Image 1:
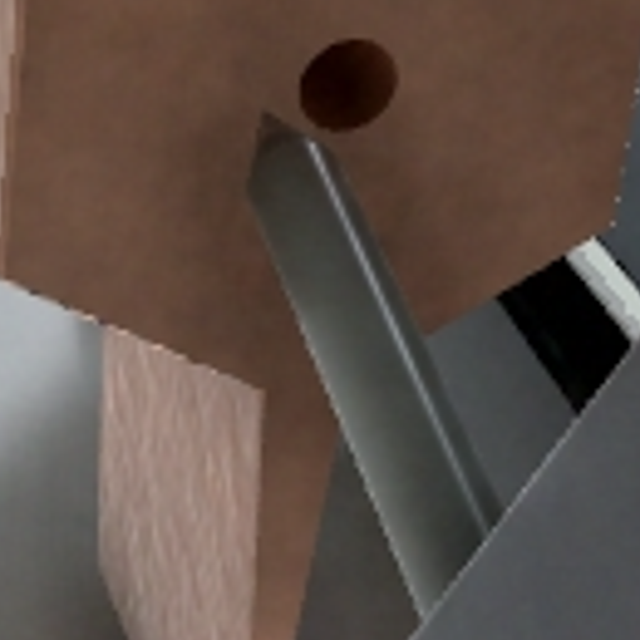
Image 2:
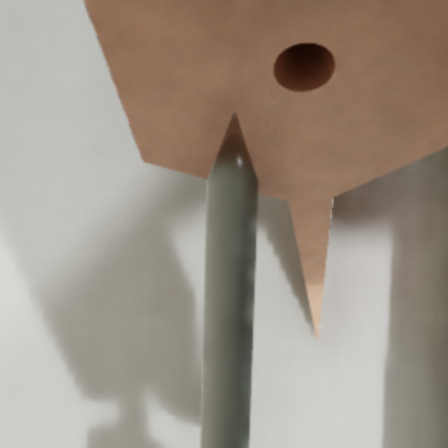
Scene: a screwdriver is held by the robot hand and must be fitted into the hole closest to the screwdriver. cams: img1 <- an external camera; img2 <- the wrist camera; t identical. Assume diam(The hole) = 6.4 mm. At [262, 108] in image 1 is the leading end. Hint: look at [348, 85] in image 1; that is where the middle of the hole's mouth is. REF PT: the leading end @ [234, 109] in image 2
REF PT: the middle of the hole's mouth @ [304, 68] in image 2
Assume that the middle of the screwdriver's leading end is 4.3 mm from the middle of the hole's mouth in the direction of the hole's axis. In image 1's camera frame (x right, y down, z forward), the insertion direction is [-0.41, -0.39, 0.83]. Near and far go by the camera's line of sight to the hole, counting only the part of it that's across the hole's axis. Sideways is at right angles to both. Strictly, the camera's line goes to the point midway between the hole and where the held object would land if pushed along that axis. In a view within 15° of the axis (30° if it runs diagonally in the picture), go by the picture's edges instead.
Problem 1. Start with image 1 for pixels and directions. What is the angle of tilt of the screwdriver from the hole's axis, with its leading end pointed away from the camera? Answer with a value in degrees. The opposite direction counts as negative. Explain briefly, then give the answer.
Leading end at [262, 108]
30 mm back along its center line: [419, 470]
If it were straight, that would be at [450, 392]
The difference has a component of 50.1 px farther from the camera
At about 15.48 px/mm, that's 50.1 / 15.48 = 3.2 mm
Its rear end leans asin(3.2 / 30) = 6° that way, so its leading end points closer to the camera
Answer: -6
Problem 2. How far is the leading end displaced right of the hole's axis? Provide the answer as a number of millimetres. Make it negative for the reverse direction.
-5.0
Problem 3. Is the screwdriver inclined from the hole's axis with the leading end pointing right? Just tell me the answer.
yes
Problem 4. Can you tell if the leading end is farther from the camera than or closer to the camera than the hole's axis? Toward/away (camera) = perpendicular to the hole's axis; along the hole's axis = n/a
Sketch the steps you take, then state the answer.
Image 1: leading end at [262, 108], hole at [348, 85]
Image 2: leading end at [234, 109], hole at [304, 68]
Let g be the gap along the axis, d the offset away from image 1's camera, and s the offset to the right in image 1
s ≈ -5.0 mm
In image 1 it looks -1.9 mm out along the axis: 0.56 g + 0.83 d + 0.02 s = -1.9
In image 2 it looks 3.0 mm out along the axis: 0.79 g + 0.47 d - 0.41 s = 3.0
Solving: g = 4.2 mm, d = -5.0 mm
Answer: closer
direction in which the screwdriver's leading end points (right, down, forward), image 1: [-0.36, -0.53, 0.77]
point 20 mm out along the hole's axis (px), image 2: [297, 261]
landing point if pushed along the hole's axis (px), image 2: [236, 68]
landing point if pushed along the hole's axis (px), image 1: [240, 76]
